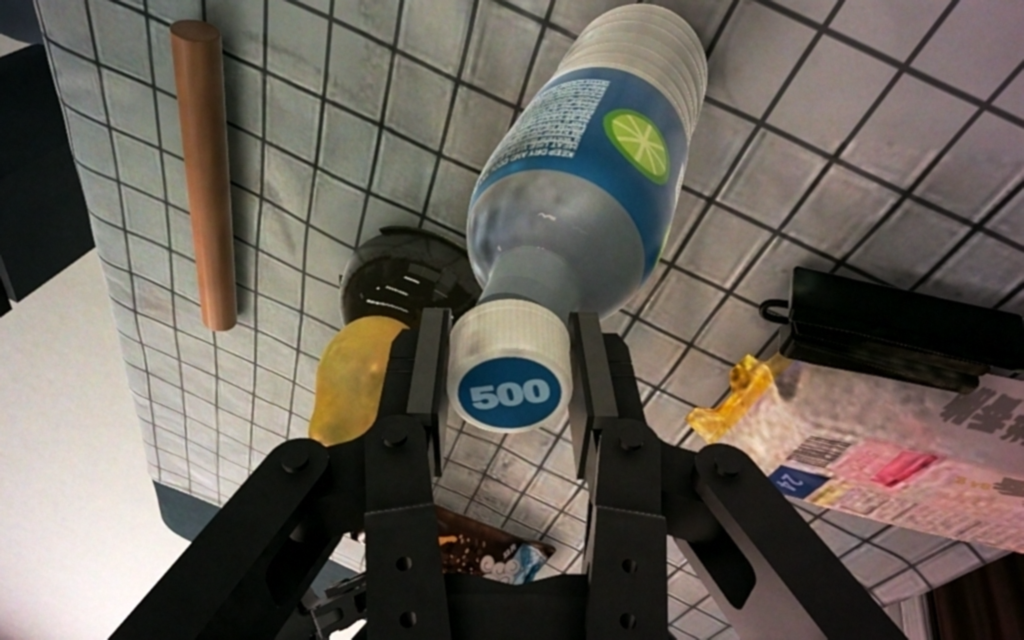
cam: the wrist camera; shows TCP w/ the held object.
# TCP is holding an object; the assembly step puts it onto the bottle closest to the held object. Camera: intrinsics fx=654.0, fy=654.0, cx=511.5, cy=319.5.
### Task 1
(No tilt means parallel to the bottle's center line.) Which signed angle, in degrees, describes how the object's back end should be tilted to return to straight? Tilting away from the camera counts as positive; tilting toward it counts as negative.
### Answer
+7°

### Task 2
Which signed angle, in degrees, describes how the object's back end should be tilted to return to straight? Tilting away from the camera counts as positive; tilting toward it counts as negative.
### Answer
+7°

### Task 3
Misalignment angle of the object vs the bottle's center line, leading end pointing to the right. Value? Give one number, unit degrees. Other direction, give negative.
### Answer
-17

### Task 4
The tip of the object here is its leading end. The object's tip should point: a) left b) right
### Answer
b

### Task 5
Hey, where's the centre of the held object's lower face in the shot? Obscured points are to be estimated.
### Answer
(509, 345)

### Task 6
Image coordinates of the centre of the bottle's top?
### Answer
(515, 330)

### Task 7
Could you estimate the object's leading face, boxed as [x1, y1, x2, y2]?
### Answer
[449, 299, 569, 387]

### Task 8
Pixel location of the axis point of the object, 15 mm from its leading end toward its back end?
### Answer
(509, 388)

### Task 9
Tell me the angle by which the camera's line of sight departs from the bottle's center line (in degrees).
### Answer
45°

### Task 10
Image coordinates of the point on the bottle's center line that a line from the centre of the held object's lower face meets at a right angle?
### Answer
(508, 345)

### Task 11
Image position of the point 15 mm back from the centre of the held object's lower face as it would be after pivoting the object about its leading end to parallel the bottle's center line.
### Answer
(490, 386)
